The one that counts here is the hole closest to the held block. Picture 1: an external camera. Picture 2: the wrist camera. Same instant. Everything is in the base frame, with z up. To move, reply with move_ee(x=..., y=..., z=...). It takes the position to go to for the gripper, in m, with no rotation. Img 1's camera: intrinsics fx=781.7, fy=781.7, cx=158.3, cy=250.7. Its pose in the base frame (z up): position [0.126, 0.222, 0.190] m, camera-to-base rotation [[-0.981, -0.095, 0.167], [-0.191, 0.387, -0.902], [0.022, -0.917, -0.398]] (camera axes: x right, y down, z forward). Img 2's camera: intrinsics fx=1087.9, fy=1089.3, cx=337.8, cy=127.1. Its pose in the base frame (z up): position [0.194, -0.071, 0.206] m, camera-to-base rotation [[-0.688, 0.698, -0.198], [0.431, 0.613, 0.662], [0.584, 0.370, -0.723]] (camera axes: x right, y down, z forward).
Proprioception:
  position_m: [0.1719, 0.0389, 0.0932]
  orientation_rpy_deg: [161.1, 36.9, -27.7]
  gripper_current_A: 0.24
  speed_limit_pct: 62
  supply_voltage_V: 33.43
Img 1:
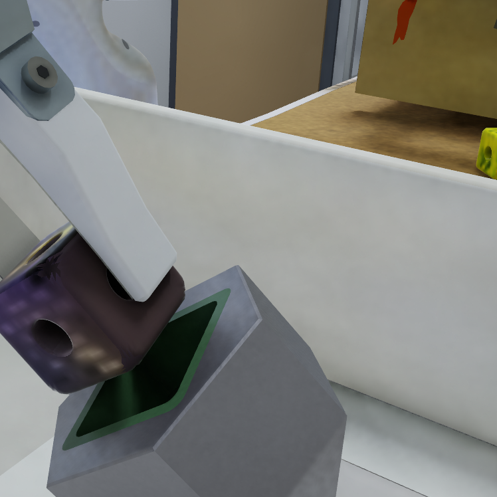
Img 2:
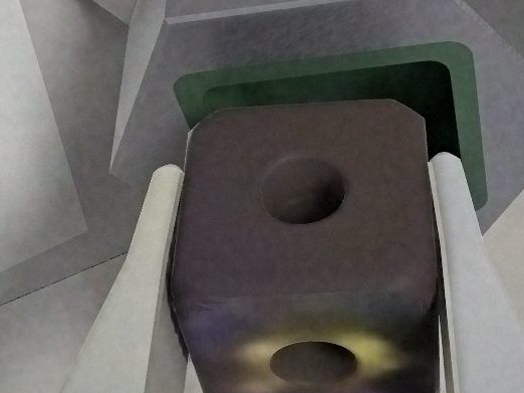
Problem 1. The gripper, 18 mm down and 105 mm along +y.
move_ee(x=0.1719, y=0.1439, z=0.0752)
